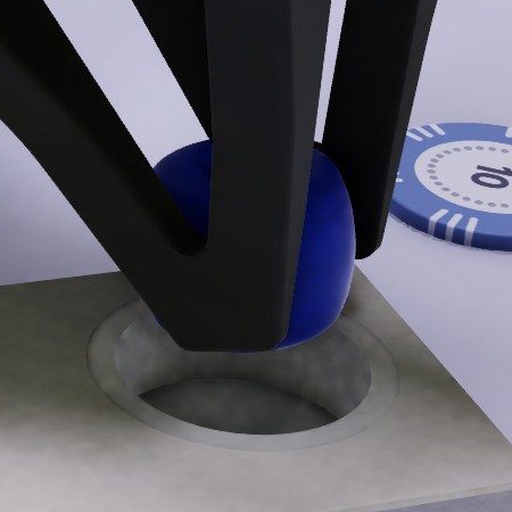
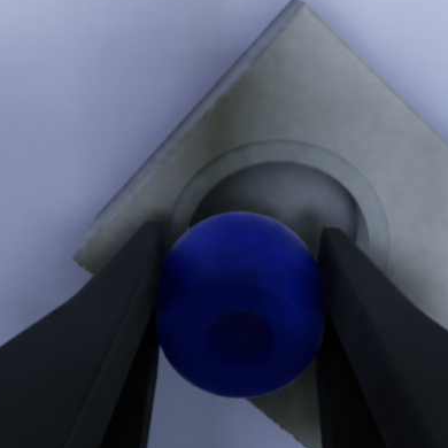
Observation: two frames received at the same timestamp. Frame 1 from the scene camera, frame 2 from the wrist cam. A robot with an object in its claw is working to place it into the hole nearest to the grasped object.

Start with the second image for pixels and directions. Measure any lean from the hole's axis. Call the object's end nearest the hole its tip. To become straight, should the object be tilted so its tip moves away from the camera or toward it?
It should be tilted so its tip moves away from the camera.
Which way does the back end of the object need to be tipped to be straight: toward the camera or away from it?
The back end needs to be tipped toward the camera.
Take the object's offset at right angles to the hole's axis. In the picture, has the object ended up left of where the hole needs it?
Yes
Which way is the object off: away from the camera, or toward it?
away
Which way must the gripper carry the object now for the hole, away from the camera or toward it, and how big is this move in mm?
Toward the camera, 2.0 mm.
